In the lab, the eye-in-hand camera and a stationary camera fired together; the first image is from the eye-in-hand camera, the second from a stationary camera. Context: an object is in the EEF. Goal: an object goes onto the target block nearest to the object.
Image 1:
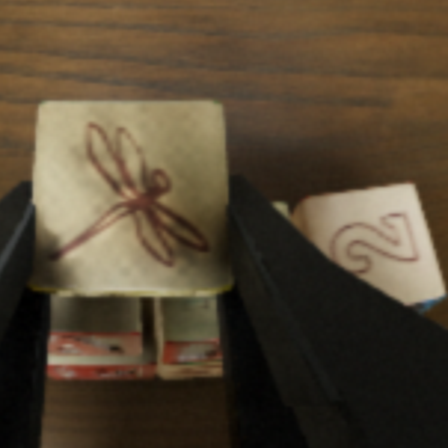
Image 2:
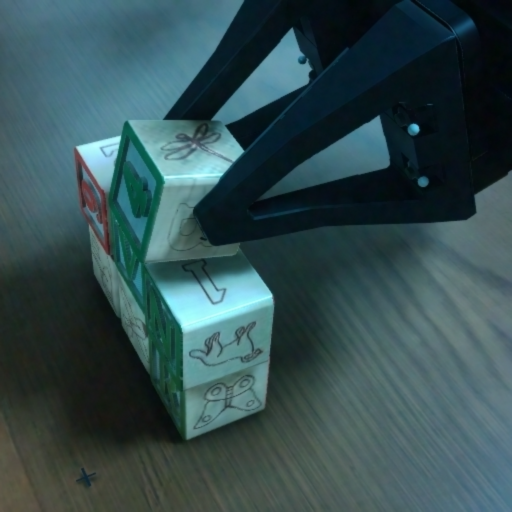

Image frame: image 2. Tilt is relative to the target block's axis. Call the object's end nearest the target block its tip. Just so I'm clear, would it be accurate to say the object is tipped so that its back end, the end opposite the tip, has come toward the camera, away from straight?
No

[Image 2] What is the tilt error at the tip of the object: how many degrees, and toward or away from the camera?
5° toward the camera

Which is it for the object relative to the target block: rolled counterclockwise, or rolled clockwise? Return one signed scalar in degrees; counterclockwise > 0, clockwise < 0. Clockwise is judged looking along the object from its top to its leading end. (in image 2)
-1

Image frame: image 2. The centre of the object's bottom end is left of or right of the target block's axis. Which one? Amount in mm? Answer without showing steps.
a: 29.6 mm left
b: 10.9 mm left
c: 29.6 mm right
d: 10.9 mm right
b

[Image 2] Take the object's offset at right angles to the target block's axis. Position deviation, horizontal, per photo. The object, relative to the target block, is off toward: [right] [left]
Left

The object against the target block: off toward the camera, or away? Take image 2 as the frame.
away

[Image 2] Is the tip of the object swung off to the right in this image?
No.

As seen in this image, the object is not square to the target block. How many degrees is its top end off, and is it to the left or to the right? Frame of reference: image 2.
13 degrees, to the right
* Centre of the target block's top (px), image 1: [67, 264]
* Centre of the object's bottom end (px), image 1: [134, 223]
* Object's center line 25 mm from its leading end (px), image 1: [130, 198]
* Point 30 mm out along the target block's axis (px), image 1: [47, 207]
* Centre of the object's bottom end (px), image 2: [170, 230]
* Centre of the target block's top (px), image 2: [207, 279]
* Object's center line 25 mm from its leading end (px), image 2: [189, 160]
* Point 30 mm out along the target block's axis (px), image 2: [209, 200]
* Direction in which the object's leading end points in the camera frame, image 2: [-0.27, 0.77, 0.58]
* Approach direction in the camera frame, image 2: [-0.05, 0.74, 0.68]
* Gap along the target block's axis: 9.8 mm
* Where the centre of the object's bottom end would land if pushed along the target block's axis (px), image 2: [171, 254]
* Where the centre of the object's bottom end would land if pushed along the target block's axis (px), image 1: [135, 240]

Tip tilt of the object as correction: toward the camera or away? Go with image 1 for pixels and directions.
As correction, the tip should be tilted 13° toward the camera.

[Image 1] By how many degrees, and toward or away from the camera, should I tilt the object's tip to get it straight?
13 degrees, toward the camera.

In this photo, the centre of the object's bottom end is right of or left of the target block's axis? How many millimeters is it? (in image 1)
Right, 15.0 mm

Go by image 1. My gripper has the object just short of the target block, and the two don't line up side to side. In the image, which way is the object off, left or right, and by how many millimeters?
Right, 15.0 mm

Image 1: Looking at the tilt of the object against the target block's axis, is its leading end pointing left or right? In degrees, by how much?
Right, 4 degrees

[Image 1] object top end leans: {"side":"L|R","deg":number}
{"side":"L","deg":4}
